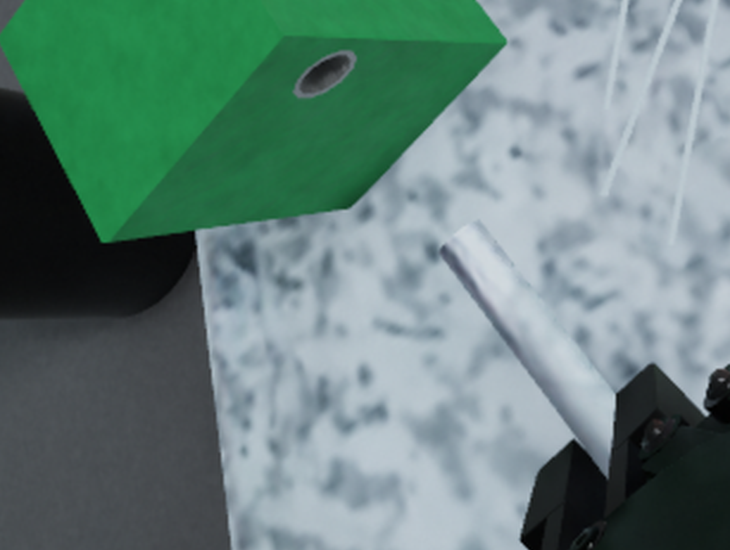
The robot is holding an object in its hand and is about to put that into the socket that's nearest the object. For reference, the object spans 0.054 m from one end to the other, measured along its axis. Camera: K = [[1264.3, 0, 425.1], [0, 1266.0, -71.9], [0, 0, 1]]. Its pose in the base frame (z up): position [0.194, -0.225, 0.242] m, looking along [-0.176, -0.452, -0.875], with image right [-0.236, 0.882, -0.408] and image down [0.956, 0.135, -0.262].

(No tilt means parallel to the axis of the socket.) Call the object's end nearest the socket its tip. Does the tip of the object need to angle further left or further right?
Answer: Further right
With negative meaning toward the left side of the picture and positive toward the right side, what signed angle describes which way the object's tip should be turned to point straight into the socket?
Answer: +3.2°
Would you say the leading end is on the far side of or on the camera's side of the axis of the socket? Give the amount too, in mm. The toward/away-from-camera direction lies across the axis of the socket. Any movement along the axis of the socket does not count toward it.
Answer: Far side, 7 mm
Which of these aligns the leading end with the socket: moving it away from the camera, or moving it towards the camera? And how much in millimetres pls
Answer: Towards, 7 mm
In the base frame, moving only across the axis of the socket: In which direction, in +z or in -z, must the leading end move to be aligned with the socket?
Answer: +z
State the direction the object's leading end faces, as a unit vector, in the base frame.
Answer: [-0.59, -0.81, 0.04]
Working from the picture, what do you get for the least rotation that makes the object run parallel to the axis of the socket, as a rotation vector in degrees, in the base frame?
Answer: [2, -1, -3]
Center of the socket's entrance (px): [325, 74]
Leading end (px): [460, 237]
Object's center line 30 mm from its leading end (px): [591, 410]
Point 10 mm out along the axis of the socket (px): [358, 125]
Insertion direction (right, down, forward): [-0.54, -0.70, 0.46]
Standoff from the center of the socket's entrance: 31 mm
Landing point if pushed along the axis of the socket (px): [352, 78]
